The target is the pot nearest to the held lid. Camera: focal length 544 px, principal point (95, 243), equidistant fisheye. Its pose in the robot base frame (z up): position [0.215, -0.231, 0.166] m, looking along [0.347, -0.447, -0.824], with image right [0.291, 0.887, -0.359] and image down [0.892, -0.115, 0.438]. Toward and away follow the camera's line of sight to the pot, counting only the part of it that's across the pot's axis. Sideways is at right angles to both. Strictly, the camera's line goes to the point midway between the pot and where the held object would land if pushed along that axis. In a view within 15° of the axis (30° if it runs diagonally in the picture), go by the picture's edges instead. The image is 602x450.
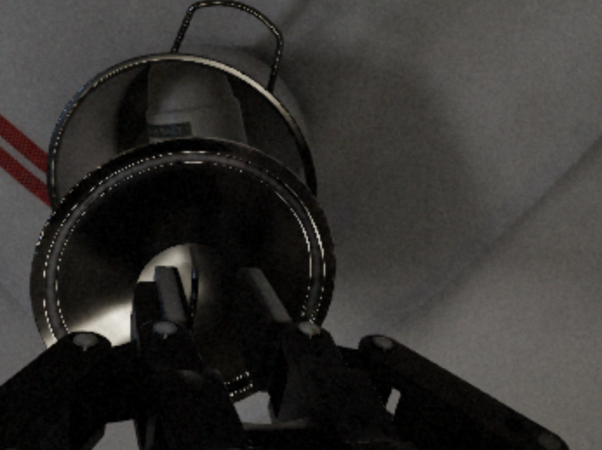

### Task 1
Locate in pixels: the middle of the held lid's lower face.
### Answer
(186, 288)

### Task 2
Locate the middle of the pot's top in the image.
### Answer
(173, 195)

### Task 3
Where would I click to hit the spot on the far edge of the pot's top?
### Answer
(123, 297)

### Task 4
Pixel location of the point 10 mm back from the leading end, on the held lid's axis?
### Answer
(191, 303)

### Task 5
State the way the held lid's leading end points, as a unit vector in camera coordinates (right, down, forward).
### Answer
[0.02, -0.38, 0.92]

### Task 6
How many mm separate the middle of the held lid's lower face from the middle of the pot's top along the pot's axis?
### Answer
20.4 mm

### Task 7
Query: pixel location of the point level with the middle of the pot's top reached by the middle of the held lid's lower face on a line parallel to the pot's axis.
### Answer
(199, 259)

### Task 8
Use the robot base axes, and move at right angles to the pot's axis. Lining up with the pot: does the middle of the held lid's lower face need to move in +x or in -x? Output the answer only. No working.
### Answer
-x

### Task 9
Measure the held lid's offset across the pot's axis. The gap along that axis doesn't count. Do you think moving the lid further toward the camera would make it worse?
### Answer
No

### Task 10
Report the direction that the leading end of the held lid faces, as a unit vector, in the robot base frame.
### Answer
[-0.02, -0.35, -0.93]

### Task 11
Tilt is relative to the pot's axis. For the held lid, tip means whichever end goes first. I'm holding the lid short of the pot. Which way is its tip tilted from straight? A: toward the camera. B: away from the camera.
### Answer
B

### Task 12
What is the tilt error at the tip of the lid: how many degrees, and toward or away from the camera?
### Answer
12° away from the camera

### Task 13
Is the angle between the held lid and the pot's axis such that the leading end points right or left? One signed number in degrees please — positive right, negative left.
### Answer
-17

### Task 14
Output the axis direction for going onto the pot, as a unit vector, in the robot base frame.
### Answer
[0.00, 0.00, -1.00]
